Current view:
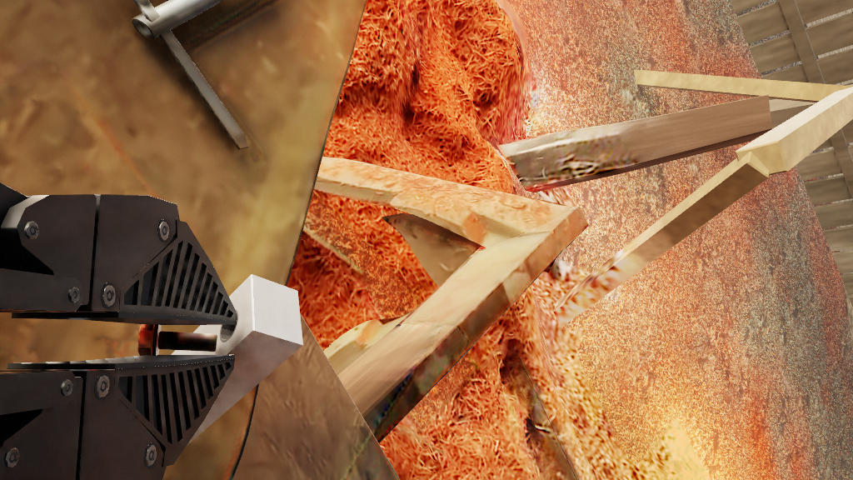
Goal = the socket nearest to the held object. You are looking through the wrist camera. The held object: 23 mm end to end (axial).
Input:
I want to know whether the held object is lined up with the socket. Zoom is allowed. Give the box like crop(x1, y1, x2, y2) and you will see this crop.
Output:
crop(110, 290, 250, 430)
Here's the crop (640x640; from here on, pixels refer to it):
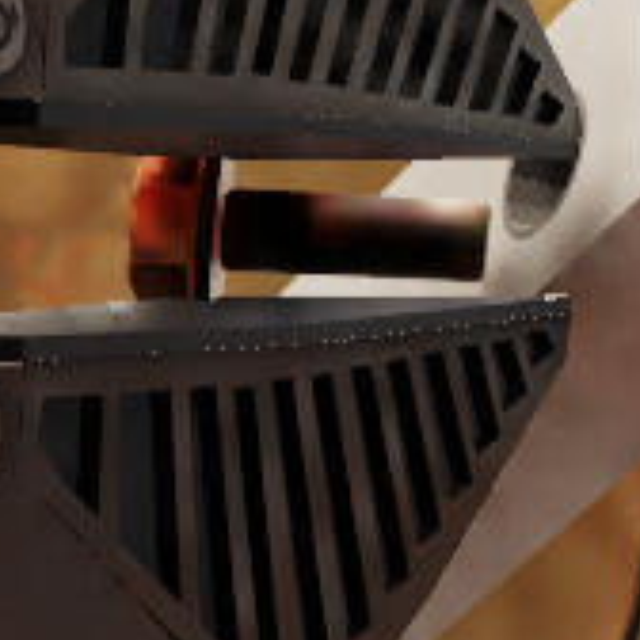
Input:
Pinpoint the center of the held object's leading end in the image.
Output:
(488, 242)
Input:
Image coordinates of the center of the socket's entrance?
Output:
(543, 164)
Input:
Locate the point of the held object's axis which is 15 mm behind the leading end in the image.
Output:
(259, 235)
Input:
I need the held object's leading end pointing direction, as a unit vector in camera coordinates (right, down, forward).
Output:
[0.95, 0.07, 0.29]
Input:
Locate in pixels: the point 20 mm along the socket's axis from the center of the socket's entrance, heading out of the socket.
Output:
(278, 85)
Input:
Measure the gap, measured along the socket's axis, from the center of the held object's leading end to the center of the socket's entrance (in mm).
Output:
2.6 mm
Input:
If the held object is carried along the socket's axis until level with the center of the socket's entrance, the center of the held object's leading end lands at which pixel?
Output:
(522, 251)
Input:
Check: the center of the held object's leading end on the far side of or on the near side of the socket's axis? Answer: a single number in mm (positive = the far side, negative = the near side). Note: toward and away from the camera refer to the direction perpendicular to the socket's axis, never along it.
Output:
-1.3
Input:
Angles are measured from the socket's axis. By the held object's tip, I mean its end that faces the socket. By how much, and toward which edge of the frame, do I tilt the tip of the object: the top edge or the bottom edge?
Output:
15° toward the bottom edge
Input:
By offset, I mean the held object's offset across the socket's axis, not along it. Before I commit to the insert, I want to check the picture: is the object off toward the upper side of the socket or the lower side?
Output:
It's off toward the lower side in the picture.
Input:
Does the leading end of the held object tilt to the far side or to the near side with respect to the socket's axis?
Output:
Near side
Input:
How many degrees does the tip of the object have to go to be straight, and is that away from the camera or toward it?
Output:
25°, away from the camera
